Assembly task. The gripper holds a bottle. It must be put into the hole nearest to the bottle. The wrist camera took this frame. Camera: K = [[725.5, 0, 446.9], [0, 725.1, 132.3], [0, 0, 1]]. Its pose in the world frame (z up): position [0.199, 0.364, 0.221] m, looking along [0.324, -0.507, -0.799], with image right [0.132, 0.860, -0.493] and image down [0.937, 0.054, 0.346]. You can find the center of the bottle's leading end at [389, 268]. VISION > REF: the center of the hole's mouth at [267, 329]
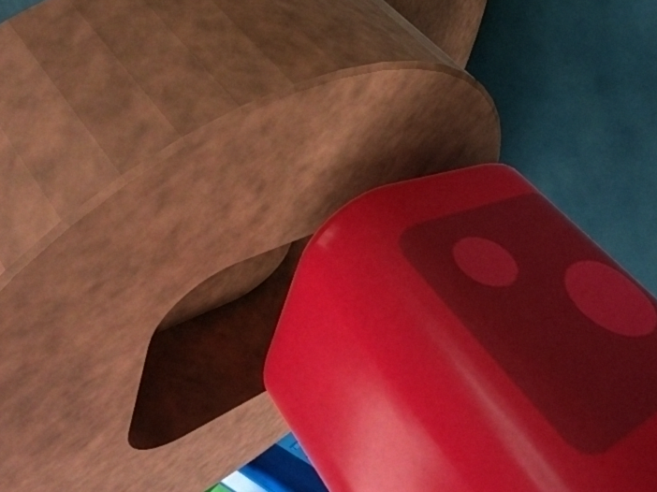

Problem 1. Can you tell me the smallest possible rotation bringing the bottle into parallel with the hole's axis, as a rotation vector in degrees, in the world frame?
[-4, 4, -4]

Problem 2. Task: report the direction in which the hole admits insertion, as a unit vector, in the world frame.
[-0.53, -0.82, -0.23]

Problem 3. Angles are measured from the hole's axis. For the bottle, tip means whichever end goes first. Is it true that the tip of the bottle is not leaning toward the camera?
Yes

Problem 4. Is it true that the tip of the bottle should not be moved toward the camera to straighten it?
No

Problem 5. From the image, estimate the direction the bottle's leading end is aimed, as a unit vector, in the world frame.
[-0.45, -0.83, -0.32]

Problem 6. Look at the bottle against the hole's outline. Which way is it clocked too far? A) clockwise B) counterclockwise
A

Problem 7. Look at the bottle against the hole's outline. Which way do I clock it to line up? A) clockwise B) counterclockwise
B

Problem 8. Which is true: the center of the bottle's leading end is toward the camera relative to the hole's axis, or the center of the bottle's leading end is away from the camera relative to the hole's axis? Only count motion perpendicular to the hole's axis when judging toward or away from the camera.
toward

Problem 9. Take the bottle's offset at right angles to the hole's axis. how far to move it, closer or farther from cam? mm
farther, 5.3 mm

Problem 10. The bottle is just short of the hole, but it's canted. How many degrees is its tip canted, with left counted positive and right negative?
-2°

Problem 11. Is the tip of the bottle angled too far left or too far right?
Too far right

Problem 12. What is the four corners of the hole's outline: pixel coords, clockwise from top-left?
[160, 292], [406, 197], [334, 353], [119, 471]

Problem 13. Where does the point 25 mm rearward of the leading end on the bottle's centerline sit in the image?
[457, 349]

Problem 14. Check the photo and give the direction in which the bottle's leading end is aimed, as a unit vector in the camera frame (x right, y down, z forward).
[-0.62, -0.58, 0.53]

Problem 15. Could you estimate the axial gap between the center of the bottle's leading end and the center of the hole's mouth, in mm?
10.4 mm

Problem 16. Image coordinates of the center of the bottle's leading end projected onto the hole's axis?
[293, 363]

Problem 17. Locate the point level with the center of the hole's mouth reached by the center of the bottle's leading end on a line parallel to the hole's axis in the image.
[361, 238]
